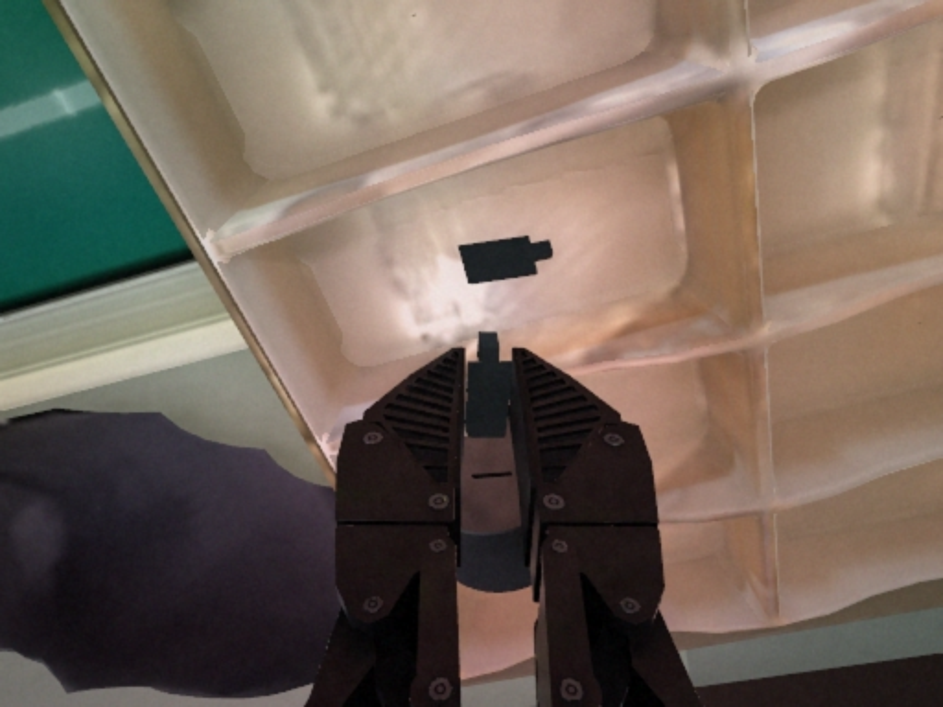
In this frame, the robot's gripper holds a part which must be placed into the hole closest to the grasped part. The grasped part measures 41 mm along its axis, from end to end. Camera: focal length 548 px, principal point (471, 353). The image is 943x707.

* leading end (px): (485, 438)
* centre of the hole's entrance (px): (491, 475)
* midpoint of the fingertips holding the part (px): (487, 385)
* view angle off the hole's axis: 47 degrees
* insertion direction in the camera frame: [0.15, 0.85, 0.50]
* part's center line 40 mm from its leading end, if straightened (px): (468, 338)
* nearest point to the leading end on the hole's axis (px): (485, 438)
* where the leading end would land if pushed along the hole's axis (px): (492, 474)

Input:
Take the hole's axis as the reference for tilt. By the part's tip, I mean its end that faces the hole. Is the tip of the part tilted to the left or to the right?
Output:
The tip is tilted to the left.

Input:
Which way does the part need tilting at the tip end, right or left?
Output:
Right
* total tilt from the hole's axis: 10 degrees
